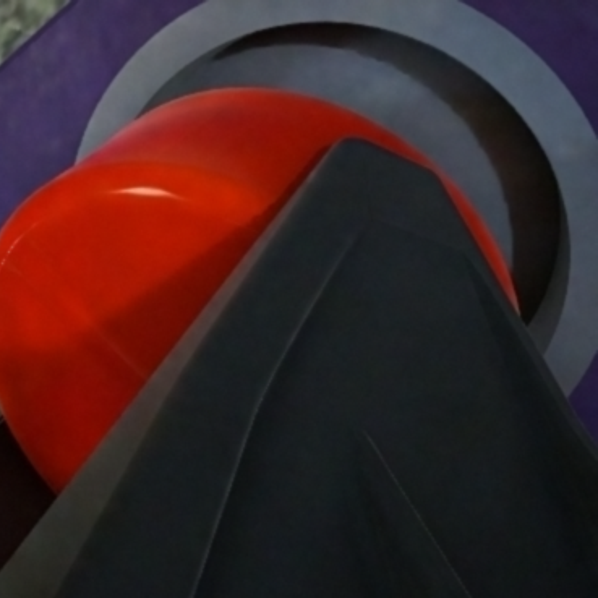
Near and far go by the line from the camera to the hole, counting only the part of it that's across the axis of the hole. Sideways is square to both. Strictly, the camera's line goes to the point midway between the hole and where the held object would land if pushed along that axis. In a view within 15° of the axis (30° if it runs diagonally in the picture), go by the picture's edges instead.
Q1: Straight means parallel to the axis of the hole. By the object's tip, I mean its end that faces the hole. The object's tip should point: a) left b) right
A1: a
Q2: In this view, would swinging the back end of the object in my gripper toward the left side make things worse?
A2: Yes
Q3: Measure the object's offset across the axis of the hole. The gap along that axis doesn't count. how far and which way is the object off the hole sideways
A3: 1.5 mm left
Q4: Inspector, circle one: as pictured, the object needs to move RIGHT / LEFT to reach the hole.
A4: Right
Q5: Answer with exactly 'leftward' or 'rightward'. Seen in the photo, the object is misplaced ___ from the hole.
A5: leftward
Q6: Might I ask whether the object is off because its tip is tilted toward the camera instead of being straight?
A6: Yes
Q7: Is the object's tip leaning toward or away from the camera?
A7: It's leaning toward the camera.
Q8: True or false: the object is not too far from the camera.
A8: False
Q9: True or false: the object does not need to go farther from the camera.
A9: True
